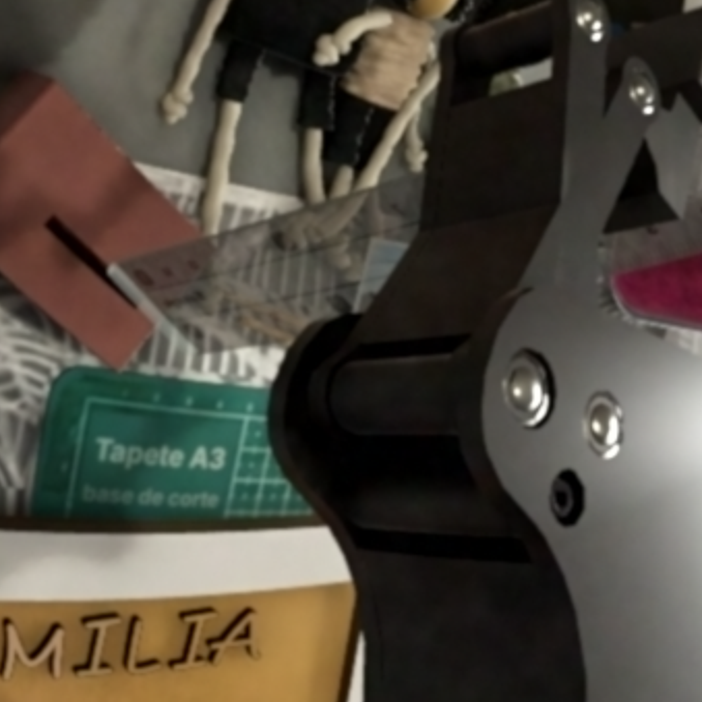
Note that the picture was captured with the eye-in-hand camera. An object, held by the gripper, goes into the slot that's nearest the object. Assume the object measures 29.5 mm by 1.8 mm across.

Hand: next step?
Swing the object's back end 12 degrees to the left and 21 degrees toward the bottom of the picture, pivoting on its leading end. Roll it 8 degrees anticlockwise, as seen from its back end. Move the object 11 mm to the left and 13 mm toward the top of the picture. Then push it straight in.
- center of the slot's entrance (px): (95, 263)
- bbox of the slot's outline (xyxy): [43, 213, 144, 309]
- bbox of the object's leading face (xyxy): [105, 265, 188, 355]
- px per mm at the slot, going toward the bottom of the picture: 4.2
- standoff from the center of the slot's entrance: 3 mm
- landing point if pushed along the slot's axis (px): (142, 308)
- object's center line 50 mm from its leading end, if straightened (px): (252, 383)
